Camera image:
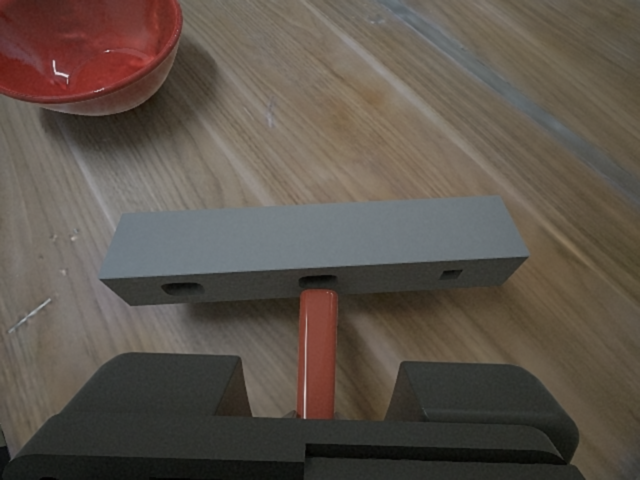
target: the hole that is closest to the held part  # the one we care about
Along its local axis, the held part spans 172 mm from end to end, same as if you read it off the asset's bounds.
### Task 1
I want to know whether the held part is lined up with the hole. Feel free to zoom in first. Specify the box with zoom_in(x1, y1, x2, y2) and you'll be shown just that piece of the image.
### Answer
zoom_in(180, 260, 380, 460)
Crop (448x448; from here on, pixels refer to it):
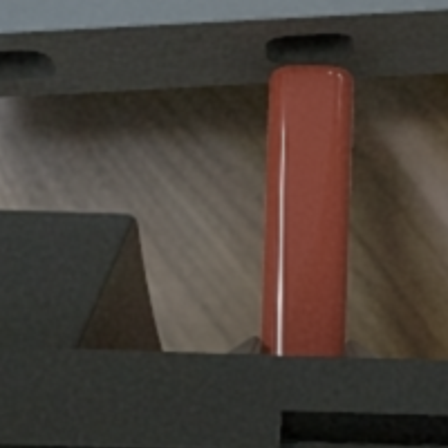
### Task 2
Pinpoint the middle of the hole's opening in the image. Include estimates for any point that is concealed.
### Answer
[310, 49]
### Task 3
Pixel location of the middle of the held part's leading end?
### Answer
[312, 71]
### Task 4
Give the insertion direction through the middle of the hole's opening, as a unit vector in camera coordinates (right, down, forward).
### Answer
[-0.06, -0.81, 0.58]
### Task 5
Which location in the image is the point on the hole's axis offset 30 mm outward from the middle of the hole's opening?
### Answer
[317, 171]
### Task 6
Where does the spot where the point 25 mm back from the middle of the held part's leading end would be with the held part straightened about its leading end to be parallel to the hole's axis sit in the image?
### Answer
[318, 172]
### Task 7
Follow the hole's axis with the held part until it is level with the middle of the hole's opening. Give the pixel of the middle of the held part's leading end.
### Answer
[311, 57]
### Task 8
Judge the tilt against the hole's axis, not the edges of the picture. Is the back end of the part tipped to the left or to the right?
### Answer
left
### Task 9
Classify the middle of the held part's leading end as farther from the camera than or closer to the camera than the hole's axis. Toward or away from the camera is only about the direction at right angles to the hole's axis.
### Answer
Farther
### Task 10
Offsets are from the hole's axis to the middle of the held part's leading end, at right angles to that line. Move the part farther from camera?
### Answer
No
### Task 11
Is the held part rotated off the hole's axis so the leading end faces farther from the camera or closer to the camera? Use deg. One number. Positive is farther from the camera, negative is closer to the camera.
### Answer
-0.2
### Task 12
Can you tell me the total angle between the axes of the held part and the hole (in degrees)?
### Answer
4.8
